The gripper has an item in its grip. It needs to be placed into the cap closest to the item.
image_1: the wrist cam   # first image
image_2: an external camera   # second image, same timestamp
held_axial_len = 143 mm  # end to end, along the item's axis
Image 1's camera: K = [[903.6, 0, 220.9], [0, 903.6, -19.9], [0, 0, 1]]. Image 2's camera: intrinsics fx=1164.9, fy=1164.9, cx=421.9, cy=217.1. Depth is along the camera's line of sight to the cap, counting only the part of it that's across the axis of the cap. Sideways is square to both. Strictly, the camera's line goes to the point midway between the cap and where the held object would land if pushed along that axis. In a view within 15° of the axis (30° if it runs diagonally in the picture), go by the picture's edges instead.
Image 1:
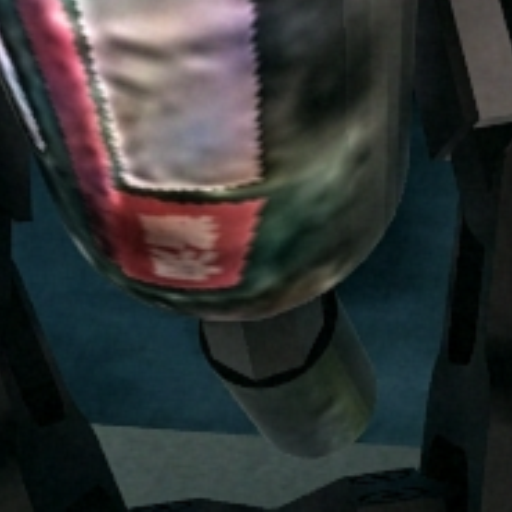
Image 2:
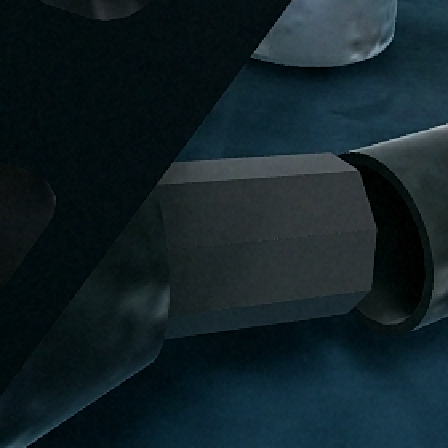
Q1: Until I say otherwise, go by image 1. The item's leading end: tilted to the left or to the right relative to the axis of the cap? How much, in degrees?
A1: left, 10.0°
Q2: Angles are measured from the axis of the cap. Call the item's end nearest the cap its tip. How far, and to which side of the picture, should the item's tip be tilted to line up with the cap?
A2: 10.0° to the right
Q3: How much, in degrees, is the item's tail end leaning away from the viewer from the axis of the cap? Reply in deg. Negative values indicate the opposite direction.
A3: -9.1
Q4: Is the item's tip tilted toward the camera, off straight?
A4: No.
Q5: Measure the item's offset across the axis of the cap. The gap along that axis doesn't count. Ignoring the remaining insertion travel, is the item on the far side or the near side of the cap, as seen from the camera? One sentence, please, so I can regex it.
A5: It is on the near side.
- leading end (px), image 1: (261, 318)
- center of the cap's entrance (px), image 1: (266, 315)
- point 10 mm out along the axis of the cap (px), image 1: (249, 289)
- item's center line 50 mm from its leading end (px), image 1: (232, 159)
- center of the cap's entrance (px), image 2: (369, 245)
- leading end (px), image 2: (339, 232)
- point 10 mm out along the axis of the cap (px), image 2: (313, 264)
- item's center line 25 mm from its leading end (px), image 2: (164, 250)
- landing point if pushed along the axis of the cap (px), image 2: (370, 222)
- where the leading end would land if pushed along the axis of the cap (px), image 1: (270, 332)
